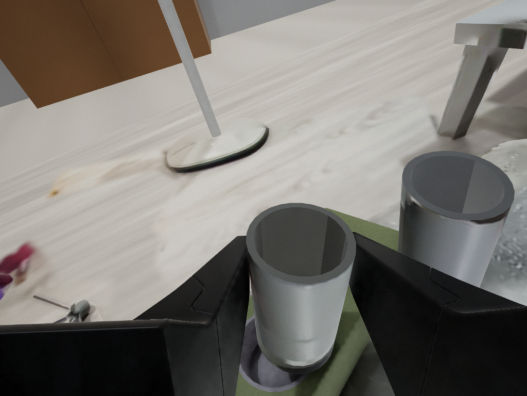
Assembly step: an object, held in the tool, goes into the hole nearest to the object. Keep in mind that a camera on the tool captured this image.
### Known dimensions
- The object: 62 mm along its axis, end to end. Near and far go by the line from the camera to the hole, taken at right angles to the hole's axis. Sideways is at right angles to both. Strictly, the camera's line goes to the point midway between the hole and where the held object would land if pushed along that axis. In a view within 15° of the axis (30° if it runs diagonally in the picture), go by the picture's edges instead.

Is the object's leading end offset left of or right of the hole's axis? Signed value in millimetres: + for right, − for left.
10.6
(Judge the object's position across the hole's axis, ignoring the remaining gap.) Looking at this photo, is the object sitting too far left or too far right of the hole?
It's sitting too far right.
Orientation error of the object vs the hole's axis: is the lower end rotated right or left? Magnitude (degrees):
Left, 11 deg
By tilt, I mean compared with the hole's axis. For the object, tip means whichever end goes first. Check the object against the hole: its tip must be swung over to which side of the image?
Right
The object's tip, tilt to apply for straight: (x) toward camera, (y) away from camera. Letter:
x
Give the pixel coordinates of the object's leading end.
[294, 333]
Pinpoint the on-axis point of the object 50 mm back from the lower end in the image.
[298, 262]
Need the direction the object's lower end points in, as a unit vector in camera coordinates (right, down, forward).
[0.04, 0.76, 0.65]
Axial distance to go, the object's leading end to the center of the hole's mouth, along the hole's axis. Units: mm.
8.1 mm
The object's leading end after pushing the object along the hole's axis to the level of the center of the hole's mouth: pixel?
[297, 342]
